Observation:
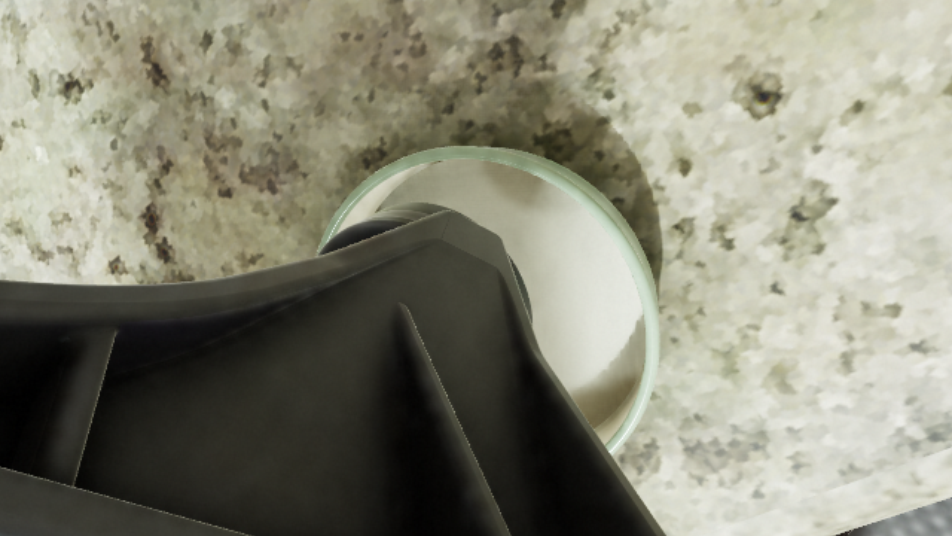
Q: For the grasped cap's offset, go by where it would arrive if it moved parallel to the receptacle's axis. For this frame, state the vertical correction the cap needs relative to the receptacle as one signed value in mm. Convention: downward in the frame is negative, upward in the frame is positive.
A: -9.1 mm

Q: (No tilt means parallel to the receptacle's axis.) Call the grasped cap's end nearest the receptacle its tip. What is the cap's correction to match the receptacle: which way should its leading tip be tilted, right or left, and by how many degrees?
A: Left, 7 degrees

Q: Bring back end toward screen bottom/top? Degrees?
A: Toward screen top, 6°

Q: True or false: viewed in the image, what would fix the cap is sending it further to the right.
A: True

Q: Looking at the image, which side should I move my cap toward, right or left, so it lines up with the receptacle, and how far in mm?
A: Right, 2.6 mm
